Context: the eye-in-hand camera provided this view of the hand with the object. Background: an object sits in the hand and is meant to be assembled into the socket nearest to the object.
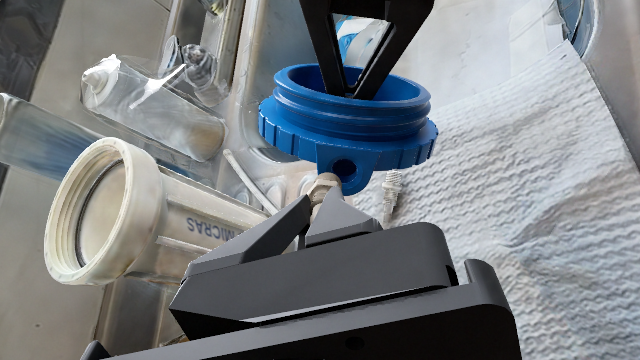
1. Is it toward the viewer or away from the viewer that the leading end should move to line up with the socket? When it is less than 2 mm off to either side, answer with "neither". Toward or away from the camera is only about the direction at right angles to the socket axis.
Away
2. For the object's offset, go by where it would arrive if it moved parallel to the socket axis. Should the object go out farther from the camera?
Yes
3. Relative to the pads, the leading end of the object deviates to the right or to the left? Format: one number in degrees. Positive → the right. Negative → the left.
0
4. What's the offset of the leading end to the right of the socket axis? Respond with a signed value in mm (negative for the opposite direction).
-7.6
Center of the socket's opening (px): (344, 172)
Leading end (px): (327, 185)
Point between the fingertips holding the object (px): (324, 202)
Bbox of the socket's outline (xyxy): [327, 157, 361, 187]
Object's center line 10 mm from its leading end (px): (326, 193)
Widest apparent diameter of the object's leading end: 28 px
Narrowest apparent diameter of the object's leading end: 26 px
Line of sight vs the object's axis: 23 deg
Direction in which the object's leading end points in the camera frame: [0.10, -0.36, 0.93]
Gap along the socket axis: 22.5 mm
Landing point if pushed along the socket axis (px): (329, 166)
